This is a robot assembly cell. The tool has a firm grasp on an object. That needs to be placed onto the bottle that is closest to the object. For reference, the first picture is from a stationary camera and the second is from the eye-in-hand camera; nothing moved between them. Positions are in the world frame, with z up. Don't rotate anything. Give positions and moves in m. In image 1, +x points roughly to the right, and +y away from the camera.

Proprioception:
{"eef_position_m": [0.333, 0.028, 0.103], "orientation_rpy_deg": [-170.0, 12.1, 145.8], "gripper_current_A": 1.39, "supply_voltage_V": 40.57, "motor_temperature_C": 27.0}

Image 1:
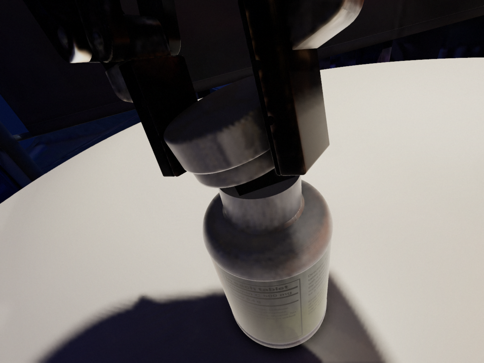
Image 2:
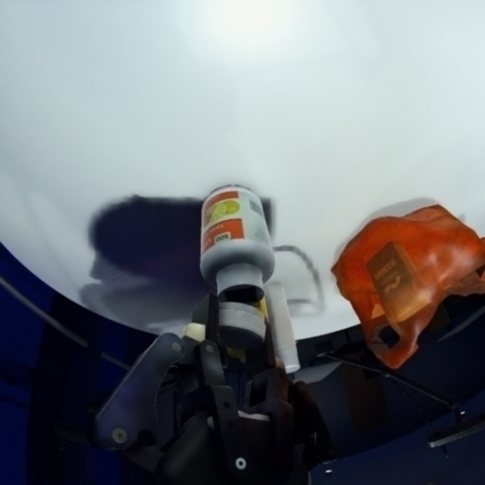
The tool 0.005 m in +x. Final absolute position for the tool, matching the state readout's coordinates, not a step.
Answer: [0.338, 0.028, 0.103]
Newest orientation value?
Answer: [-170.0, 12.1, 145.8]
